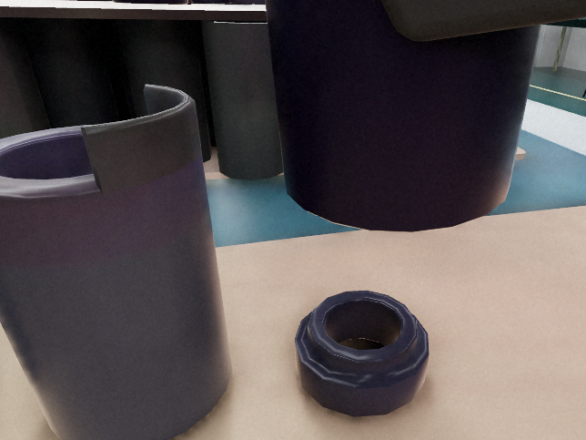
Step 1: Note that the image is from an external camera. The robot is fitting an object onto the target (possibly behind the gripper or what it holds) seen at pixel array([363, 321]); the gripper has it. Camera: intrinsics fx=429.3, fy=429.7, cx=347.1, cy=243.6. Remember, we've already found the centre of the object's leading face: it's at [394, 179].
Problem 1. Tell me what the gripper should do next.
Tilt the object's rear end 2.4 degrees right and 3.2 degrees away from the camera, pivoting on its lower end. Move the object 0.003 m left and 0.004 m away from the camera. Then push it straight on.

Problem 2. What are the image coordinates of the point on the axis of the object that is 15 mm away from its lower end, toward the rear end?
[398, 65]

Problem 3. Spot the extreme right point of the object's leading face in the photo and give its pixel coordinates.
[506, 181]

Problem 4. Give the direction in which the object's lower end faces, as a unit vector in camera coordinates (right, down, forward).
[0.02, 0.84, 0.53]

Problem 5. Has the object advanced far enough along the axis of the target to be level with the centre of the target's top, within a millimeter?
No

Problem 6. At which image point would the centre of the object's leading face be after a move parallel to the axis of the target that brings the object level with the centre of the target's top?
[380, 339]

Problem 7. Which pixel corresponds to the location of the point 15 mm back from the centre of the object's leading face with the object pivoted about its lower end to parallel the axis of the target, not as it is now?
[403, 64]
